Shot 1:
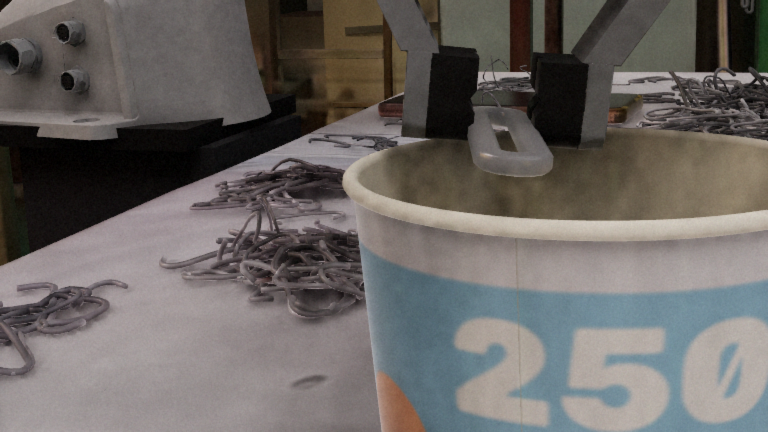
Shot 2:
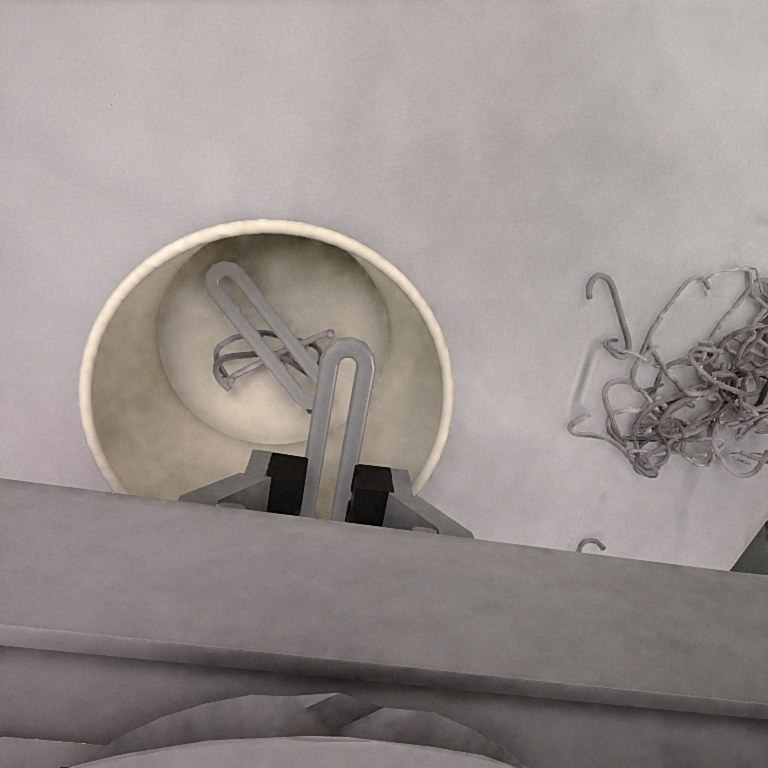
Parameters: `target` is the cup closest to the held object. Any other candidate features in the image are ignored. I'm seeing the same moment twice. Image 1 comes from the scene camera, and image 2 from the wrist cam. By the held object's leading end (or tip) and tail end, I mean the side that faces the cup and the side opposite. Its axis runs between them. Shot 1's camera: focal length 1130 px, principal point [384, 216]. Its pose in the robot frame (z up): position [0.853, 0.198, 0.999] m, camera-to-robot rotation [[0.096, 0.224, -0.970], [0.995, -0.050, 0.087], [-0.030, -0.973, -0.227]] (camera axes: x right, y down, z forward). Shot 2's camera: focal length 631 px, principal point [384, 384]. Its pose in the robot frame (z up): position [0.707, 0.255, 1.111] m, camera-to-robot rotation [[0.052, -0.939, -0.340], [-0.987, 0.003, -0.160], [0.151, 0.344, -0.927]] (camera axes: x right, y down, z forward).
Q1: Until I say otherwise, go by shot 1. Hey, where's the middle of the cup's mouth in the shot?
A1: [590, 165]
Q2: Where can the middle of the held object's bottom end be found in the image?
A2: [503, 146]
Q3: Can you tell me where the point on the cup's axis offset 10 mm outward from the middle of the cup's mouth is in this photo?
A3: [591, 114]
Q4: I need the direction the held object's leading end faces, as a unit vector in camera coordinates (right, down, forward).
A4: [-0.07, 0.97, 0.24]
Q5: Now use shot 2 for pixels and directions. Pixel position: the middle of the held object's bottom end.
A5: [333, 445]
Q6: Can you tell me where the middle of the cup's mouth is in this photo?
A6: [274, 410]
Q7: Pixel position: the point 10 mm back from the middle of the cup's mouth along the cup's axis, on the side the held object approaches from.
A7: [274, 426]
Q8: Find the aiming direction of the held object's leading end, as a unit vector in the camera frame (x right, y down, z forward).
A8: [-0.06, -0.32, 0.95]
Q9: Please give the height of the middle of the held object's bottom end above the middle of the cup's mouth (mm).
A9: 2.9 mm
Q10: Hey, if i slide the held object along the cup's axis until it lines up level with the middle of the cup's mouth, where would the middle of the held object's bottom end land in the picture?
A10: [333, 440]
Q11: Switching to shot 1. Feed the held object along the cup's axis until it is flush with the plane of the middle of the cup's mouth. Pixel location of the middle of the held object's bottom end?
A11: [503, 161]
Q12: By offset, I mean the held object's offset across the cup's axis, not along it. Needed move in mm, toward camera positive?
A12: 5.0 mm
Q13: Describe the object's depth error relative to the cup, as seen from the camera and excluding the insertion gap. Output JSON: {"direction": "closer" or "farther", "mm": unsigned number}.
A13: {"direction": "farther", "mm": 5.0}
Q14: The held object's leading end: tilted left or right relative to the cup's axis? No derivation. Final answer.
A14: left
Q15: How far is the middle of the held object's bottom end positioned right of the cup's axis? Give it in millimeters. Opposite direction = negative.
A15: -16.9
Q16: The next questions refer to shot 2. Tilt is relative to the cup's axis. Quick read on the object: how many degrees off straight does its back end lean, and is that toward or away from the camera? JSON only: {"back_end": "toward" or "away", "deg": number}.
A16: {"back_end": "toward", "deg": 2}
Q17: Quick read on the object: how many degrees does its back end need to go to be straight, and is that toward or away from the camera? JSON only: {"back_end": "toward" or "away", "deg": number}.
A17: {"back_end": "away", "deg": 2}
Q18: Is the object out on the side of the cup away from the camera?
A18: Yes
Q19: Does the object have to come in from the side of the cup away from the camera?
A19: Yes
